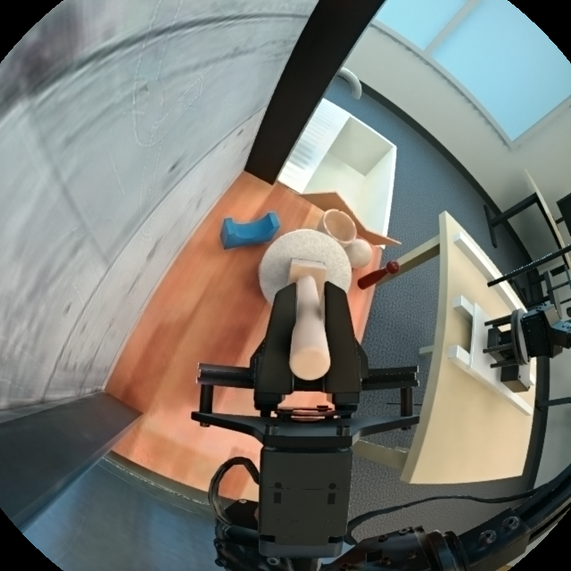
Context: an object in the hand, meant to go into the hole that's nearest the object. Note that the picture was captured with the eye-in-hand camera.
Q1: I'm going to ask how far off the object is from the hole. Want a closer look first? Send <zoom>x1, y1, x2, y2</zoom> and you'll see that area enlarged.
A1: <zoom>250, 230, 350, 330</zoom>
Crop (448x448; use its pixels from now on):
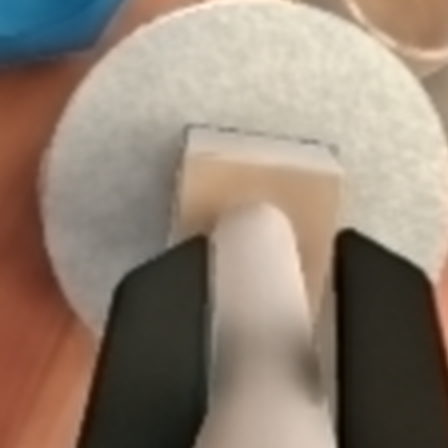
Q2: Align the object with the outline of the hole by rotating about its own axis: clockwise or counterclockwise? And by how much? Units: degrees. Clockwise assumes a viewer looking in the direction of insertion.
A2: 0°
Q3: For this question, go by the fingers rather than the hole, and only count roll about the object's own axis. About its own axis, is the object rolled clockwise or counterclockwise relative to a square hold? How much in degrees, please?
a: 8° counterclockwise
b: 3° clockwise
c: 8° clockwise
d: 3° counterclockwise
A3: c
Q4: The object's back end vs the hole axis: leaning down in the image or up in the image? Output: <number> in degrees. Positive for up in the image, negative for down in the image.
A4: 1
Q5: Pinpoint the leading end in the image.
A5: (248, 202)
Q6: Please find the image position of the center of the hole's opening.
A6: (250, 209)
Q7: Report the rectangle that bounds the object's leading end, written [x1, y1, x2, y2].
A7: [170, 125, 327, 278]
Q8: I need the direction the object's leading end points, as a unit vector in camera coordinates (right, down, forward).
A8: [0.05, -0.23, 0.97]
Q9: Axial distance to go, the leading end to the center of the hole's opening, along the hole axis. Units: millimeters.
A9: Unclear from nearly end-on: roughly 0 to 10 mm. A look from the side would help.
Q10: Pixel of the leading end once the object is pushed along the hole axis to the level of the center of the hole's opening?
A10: (247, 201)
